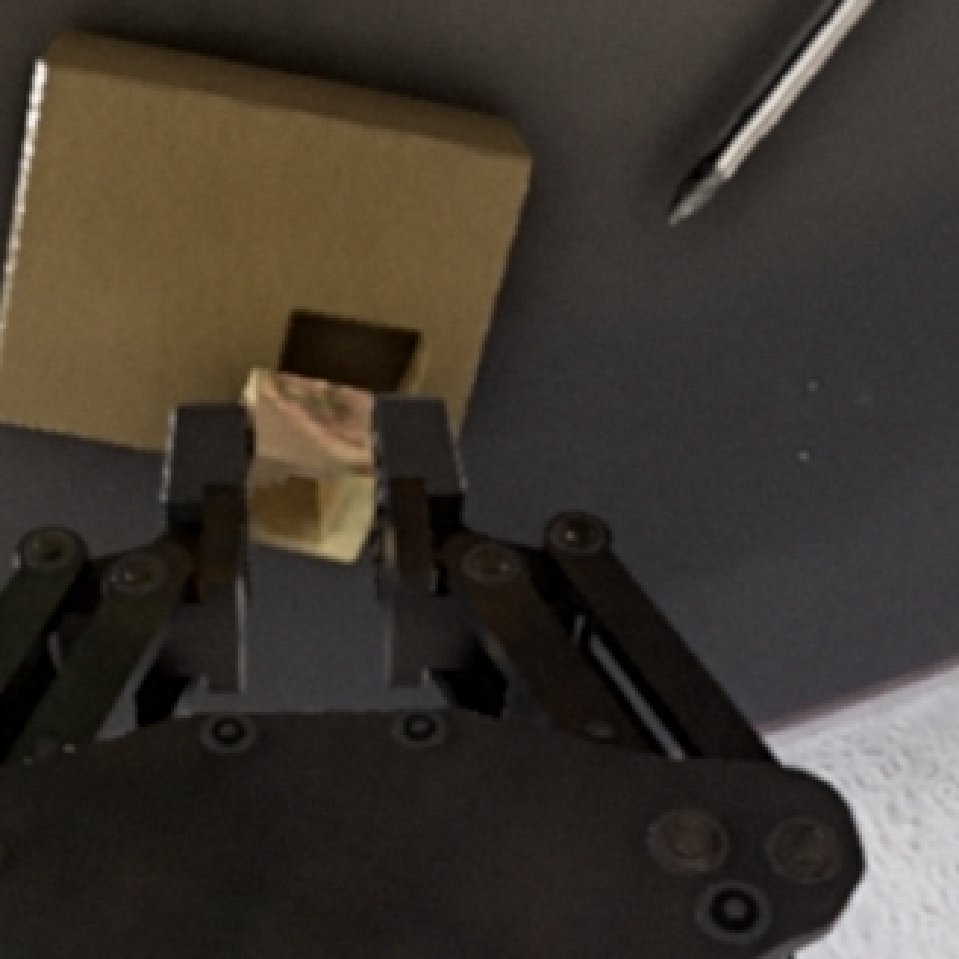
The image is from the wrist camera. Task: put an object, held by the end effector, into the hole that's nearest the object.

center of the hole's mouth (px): (350, 372)
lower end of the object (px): (303, 422)
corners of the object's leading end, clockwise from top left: (255, 367), (383, 397), (348, 474), (224, 447)
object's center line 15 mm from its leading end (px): (306, 505)
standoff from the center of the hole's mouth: 13.1 mm
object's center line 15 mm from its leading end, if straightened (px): (305, 481)
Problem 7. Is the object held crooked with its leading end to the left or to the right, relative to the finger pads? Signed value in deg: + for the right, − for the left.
0
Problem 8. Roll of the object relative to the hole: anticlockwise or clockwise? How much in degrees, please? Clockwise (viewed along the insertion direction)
clockwise, 5°
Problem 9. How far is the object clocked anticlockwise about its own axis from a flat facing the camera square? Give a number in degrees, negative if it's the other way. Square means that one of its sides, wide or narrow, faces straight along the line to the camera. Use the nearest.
-20
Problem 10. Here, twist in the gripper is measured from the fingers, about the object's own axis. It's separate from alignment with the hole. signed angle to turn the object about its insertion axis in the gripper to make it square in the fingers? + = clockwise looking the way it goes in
-19°
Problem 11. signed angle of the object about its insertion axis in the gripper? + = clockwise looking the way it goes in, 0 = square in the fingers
+19°
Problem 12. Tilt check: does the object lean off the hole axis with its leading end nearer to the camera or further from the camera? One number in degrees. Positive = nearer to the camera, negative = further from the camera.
13
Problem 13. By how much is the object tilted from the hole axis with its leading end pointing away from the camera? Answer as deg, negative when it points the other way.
-13
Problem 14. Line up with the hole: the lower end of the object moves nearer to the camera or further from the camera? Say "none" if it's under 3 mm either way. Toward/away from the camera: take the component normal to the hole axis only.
none
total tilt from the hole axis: 13°
